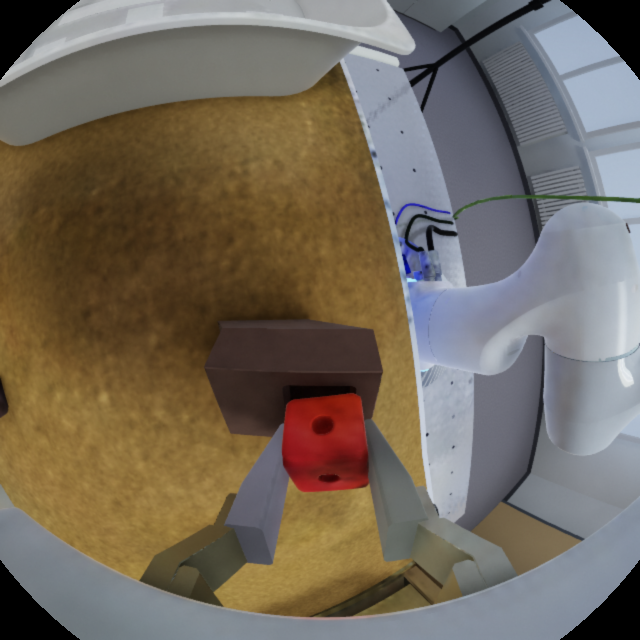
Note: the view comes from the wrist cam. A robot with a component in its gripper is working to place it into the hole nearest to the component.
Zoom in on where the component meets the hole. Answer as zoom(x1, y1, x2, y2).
zoom(200, 350, 380, 530)
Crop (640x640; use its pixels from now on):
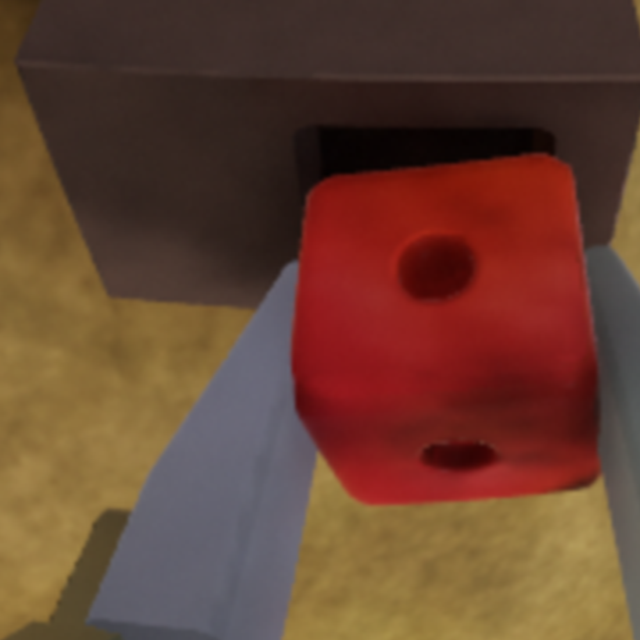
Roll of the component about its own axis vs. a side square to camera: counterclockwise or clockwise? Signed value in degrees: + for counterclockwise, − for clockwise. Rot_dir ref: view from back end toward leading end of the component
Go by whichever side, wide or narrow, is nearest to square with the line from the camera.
8
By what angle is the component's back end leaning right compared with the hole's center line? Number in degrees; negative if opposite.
1
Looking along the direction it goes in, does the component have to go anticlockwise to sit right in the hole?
No
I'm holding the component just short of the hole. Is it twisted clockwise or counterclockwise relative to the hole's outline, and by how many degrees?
Counterclockwise, 10 degrees.
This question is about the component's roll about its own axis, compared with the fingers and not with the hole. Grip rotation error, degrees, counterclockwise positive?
+6°
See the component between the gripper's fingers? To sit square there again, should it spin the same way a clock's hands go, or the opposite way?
It should spin the same way as a clock's hands, by 6°.
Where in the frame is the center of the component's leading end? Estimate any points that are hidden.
(453, 234)
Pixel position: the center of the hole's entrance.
(424, 208)
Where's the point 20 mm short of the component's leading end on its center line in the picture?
(456, 359)
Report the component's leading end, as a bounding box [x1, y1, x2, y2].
[307, 142, 580, 307]
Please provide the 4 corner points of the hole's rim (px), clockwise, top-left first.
(290, 124), (558, 127), (536, 275), (311, 272)
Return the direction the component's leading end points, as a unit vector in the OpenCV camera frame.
[0.00, -0.55, 0.84]
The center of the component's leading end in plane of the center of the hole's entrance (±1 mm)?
No
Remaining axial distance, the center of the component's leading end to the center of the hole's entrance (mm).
4.7 mm
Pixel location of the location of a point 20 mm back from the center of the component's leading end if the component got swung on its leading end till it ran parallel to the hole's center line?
(454, 361)
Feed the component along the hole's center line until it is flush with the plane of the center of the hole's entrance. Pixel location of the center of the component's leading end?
(453, 207)
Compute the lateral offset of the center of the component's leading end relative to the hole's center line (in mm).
4.2
